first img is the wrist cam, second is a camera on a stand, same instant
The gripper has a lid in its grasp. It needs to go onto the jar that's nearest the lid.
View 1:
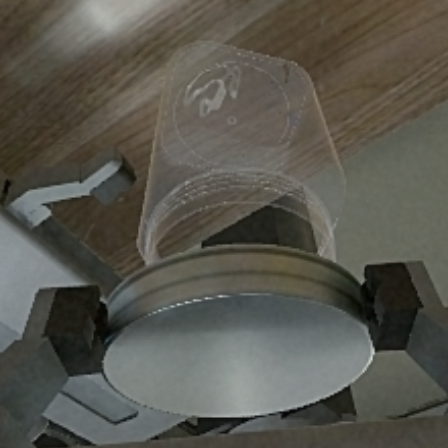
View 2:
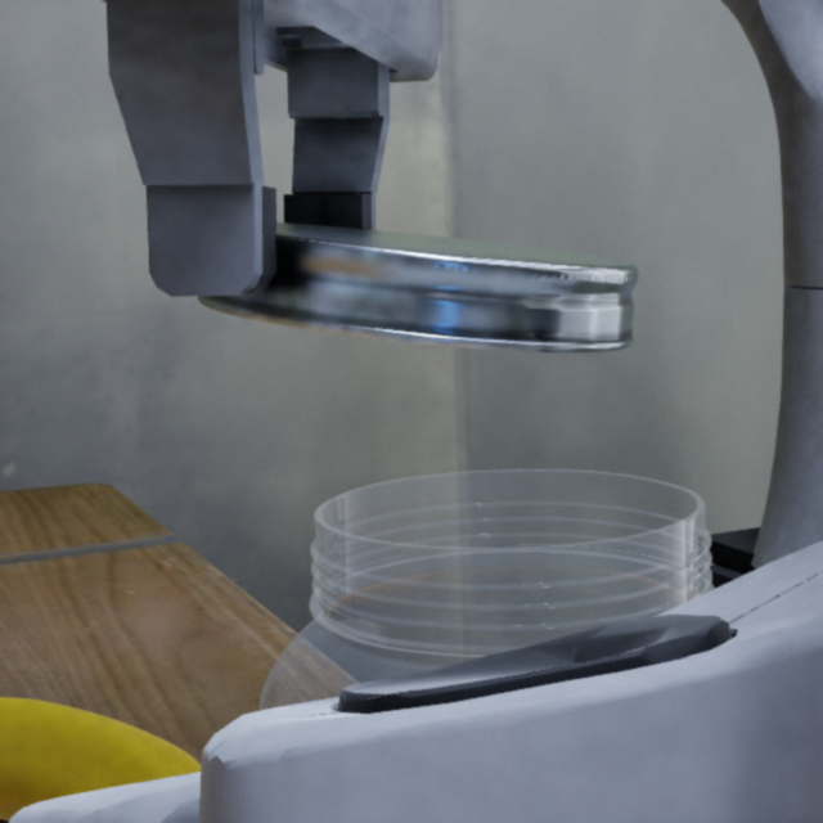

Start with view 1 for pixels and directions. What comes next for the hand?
Tilt the lid's tail end 8 degrees to the near side, pivoting on its leading end. Move the lid 2.9 mm right and 16.5 mm to the far side. Then slide it straight on.
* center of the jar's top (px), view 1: [242, 275]
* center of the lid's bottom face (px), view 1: [237, 324]
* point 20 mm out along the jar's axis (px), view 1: [244, 314]
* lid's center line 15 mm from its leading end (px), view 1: [239, 368]
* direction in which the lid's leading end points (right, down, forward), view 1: [-0.07, -0.75, 0.66]
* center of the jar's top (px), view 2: [507, 503]
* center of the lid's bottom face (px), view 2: [415, 320]
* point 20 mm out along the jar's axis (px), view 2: [504, 402]
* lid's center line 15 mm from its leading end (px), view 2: [423, 242]
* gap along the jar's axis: 36.8 mm
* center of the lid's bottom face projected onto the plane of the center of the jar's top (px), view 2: [422, 506]
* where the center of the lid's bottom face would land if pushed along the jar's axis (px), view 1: [233, 245]
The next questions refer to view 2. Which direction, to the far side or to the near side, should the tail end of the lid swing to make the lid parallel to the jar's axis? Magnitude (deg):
far side, 1 degree
